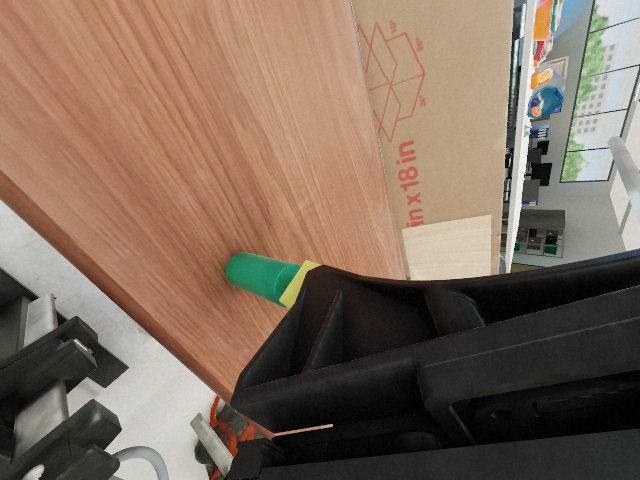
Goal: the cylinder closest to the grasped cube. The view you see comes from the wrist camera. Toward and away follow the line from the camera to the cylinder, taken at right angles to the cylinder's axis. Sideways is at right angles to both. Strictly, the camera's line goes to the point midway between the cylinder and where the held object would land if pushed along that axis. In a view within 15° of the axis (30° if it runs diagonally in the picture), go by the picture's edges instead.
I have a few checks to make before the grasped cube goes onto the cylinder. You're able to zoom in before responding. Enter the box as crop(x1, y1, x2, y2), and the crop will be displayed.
crop(240, 250, 340, 350)
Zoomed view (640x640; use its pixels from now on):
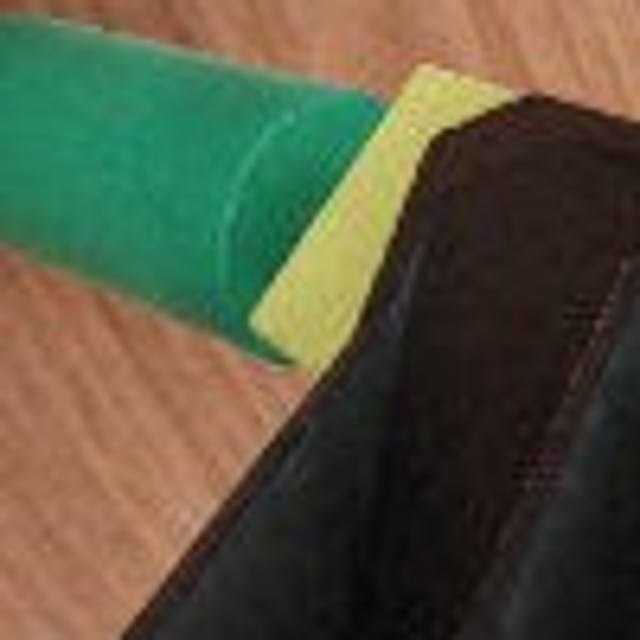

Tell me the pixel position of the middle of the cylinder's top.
[335, 229]

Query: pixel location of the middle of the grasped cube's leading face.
[432, 257]

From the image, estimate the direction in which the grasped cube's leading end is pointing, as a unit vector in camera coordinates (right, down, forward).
[-0.55, -0.10, 0.83]

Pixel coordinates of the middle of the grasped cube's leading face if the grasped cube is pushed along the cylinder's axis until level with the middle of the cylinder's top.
[353, 232]

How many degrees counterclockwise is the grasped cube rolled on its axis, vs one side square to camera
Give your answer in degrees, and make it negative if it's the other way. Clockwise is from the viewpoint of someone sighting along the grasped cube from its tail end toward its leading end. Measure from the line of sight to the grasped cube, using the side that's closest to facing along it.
-6.2

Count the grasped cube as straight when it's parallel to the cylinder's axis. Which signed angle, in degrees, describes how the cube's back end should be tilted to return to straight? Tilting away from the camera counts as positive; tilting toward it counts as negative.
+14.6°

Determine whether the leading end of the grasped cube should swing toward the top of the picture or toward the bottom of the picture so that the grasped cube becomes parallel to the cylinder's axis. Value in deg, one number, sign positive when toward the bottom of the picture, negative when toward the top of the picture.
5.8

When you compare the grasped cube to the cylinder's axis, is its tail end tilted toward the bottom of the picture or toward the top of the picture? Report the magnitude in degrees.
5.8° down
